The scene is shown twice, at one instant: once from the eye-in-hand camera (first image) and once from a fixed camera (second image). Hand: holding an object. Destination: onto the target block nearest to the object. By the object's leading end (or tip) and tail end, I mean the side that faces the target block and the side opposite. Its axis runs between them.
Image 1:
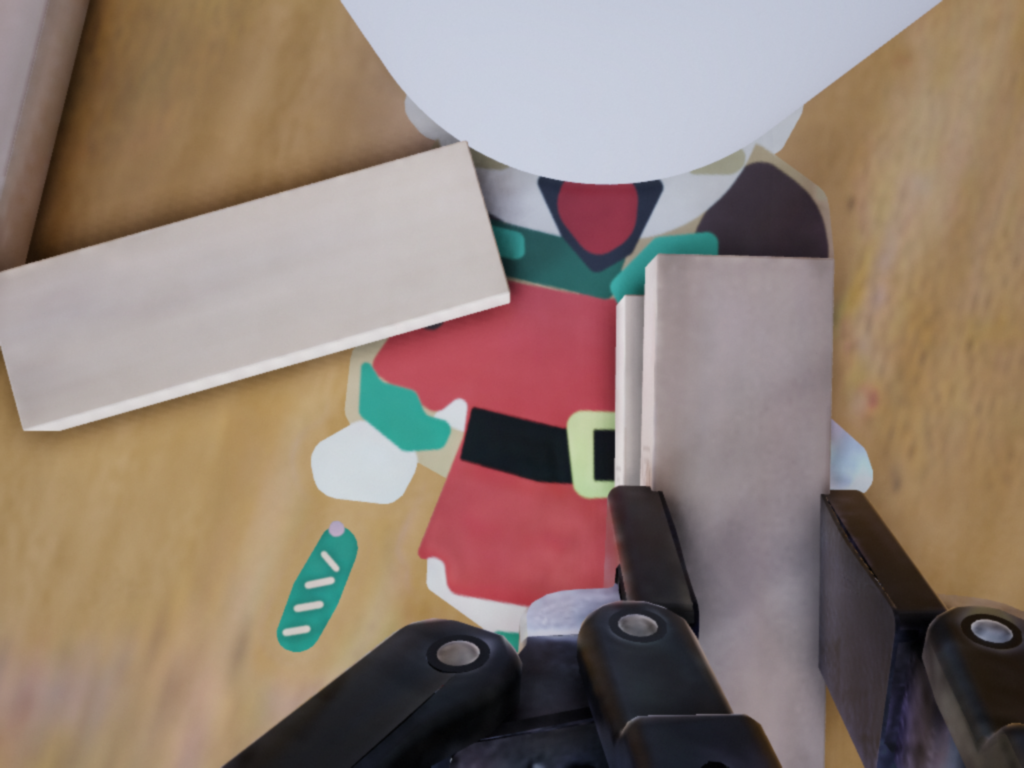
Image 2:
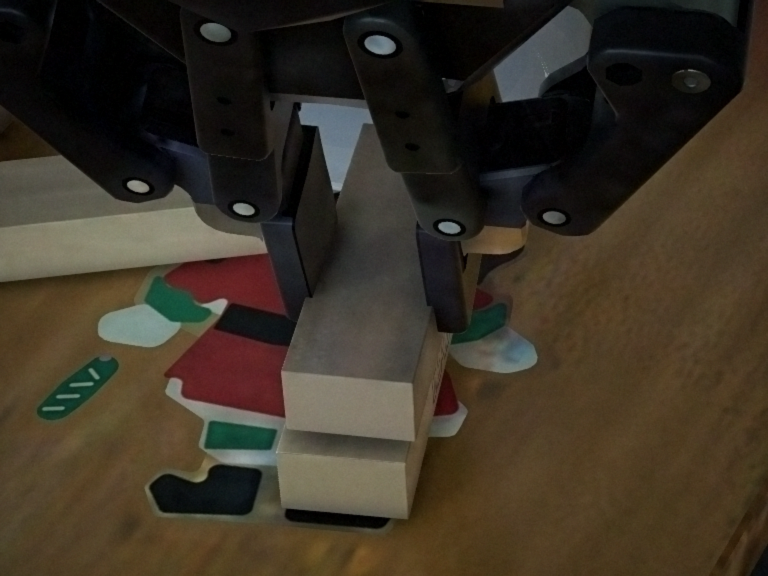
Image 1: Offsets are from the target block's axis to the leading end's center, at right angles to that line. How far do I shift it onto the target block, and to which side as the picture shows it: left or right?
2 mm to the left
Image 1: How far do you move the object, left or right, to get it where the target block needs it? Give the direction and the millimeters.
2 mm left
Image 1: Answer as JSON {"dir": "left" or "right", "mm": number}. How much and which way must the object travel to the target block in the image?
{"dir": "left", "mm": 2}
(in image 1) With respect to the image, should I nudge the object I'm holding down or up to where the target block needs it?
down
